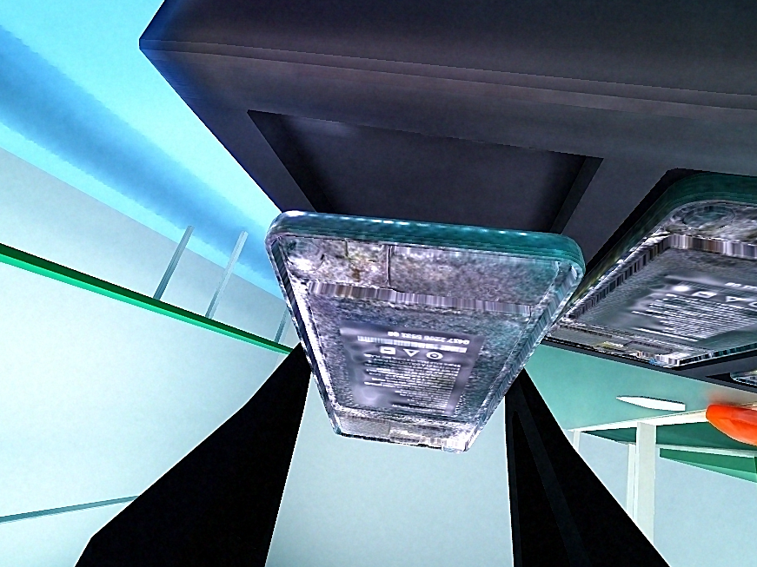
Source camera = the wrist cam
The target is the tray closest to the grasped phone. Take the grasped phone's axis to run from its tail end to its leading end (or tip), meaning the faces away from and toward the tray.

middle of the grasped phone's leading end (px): (407, 370)
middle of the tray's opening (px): (432, 267)
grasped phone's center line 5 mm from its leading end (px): (406, 382)
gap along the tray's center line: 46.8 mm
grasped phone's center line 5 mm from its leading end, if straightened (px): (404, 383)
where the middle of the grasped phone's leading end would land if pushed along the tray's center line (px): (432, 264)
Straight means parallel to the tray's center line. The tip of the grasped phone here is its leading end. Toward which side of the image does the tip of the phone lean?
Left
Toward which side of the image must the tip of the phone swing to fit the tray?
Right
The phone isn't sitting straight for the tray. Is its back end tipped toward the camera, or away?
Toward
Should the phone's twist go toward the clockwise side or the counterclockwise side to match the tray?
counterclockwise
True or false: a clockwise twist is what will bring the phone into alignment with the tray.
False
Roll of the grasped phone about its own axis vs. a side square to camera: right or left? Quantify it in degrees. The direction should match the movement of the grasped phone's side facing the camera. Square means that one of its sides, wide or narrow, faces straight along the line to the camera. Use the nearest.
0 degrees
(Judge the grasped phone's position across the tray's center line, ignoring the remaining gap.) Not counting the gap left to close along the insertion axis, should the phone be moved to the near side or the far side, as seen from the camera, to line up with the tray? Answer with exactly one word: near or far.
far
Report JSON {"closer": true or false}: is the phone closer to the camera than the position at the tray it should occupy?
{"closer": true}
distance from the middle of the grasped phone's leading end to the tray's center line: 3.8 mm
